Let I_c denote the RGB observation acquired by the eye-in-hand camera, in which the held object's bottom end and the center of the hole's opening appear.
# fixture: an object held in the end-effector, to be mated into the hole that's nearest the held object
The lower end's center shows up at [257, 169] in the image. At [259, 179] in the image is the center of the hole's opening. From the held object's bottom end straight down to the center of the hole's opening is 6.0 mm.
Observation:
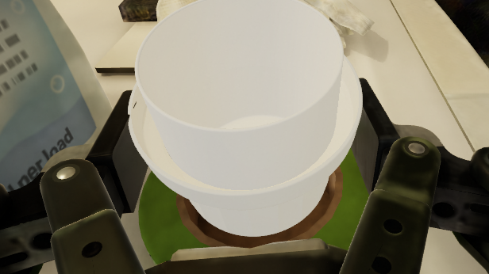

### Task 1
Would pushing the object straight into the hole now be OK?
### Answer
No. Tilt the object's top 12° away from the viewer, pivoting on its lower end. Then push it straight in.
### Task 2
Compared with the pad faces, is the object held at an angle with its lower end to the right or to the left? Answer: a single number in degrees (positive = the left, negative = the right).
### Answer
-2
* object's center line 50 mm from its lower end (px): [245, 86]
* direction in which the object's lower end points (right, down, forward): [0.02, 0.65, 0.76]
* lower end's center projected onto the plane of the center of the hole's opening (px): [259, 179]
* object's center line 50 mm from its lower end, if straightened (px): [240, 66]
